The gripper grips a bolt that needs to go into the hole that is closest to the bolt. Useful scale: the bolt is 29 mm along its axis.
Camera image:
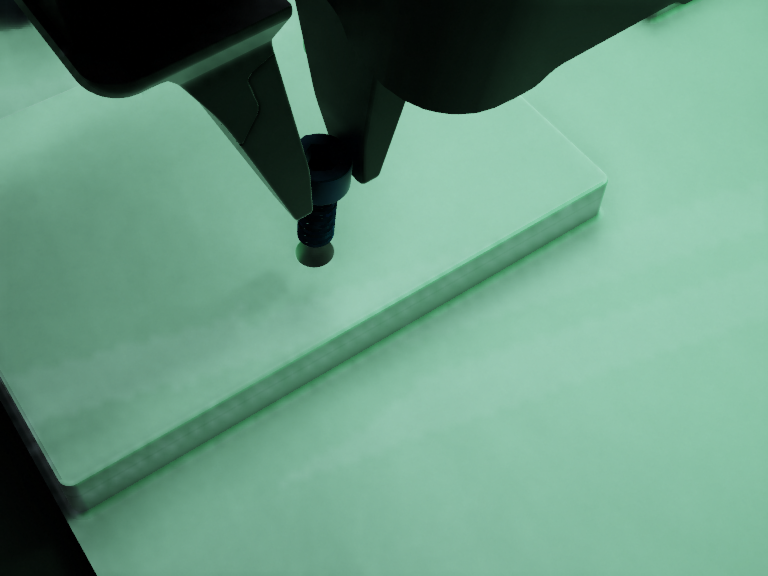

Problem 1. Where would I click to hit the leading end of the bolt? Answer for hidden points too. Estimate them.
[315, 233]

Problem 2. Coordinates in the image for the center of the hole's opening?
[314, 251]

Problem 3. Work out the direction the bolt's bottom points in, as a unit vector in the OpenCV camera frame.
[-0.09, 0.51, 0.86]

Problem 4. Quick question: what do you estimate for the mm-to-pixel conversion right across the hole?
4.2

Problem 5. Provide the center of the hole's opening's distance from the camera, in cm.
24.5 cm

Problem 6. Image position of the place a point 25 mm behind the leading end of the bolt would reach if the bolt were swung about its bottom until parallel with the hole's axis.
[311, 158]

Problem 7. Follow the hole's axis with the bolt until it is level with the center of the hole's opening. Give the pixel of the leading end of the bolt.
[317, 265]

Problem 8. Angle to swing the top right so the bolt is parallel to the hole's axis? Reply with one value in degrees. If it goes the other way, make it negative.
-3.7

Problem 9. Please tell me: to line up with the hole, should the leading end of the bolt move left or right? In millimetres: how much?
0 mm

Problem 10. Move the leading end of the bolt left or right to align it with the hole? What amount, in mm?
0 mm

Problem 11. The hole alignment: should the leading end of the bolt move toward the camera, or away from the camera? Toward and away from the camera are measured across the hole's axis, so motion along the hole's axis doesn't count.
Away

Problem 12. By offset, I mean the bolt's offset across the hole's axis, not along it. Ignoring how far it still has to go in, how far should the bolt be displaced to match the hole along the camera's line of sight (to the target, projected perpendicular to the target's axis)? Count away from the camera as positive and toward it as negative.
+4 mm

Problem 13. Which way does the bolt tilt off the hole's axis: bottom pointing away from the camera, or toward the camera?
Away

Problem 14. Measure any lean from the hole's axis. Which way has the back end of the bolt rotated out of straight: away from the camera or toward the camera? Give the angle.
Toward the camera, 4.9°
